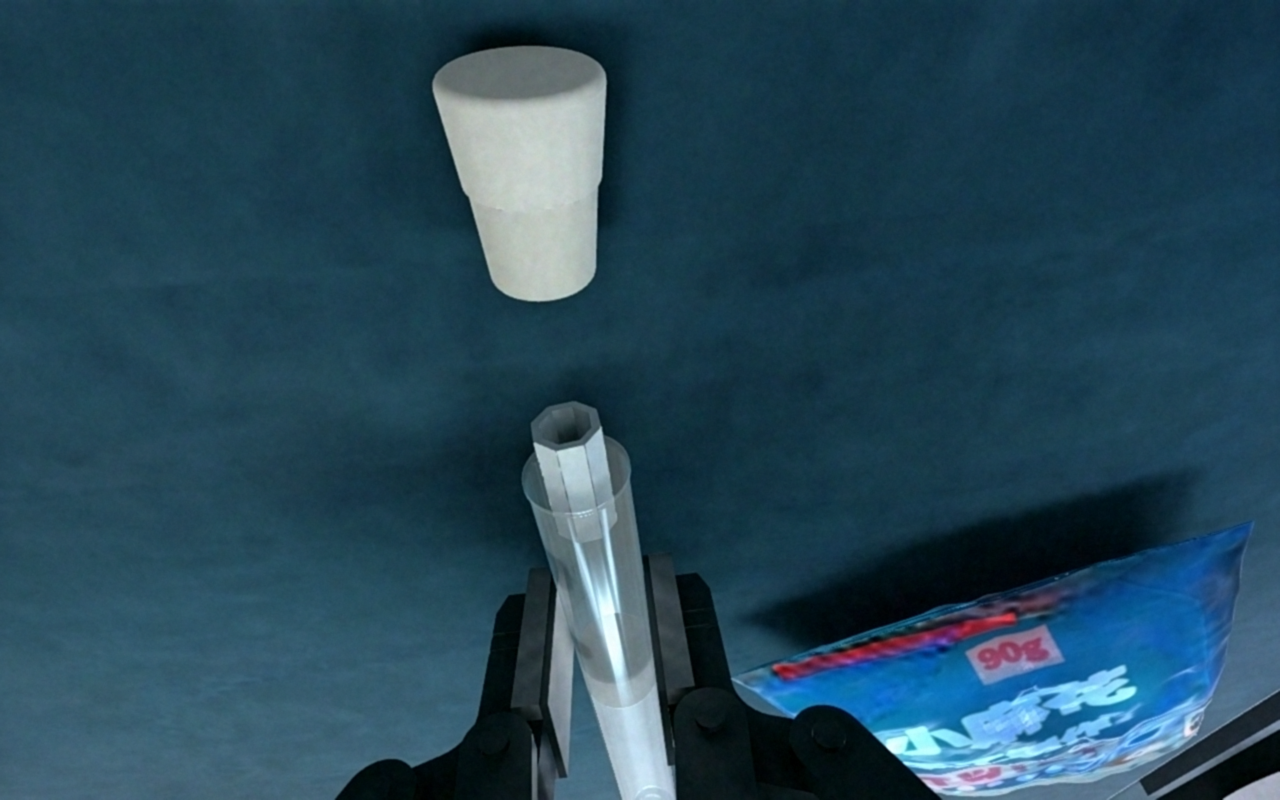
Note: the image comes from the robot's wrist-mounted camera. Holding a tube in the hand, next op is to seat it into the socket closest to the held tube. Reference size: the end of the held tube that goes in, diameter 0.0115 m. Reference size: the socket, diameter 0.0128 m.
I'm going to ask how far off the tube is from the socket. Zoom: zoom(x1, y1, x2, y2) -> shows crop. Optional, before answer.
zoom(310, 140, 730, 560)
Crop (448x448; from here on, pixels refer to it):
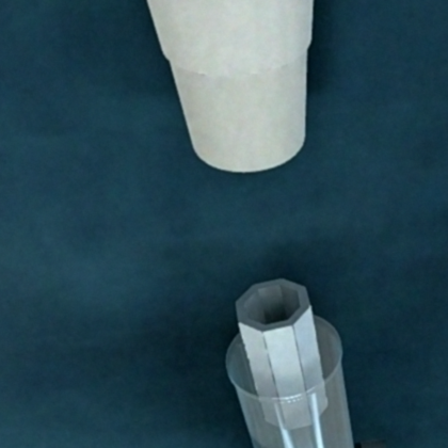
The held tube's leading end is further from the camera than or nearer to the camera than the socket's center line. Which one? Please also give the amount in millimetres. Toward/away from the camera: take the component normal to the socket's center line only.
nearer, 2.6 mm
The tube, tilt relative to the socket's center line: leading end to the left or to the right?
left
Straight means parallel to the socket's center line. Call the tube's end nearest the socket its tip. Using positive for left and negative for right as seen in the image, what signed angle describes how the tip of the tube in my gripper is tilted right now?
4.4°
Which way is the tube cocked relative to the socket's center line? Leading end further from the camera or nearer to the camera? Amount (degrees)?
further, 3.8°
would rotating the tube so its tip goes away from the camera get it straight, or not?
no
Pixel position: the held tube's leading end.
(272, 304)
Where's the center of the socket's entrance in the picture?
(249, 142)
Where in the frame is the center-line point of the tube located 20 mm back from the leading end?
(291, 386)
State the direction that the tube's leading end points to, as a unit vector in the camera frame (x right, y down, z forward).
[-0.09, -0.75, -0.65]
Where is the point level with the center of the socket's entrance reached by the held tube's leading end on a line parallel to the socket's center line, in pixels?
(254, 152)
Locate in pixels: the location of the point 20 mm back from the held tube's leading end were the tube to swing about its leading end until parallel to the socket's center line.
(281, 382)
